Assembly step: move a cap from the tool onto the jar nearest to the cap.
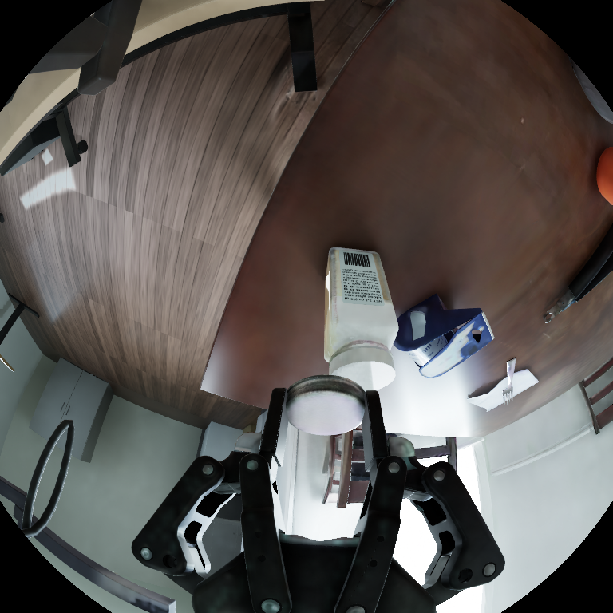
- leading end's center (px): [325, 400]
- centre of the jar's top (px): [362, 379]
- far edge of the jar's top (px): [361, 393]
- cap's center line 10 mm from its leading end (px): [325, 416]
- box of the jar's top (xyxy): [328, 361, 395, 393]
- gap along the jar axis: 13.5 mm
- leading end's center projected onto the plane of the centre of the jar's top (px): [325, 379]
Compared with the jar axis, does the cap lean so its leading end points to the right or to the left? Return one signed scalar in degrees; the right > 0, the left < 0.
0
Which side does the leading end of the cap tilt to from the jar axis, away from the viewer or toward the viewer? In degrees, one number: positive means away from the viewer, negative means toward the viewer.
+13
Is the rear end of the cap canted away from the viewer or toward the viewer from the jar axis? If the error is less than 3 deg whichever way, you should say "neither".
toward
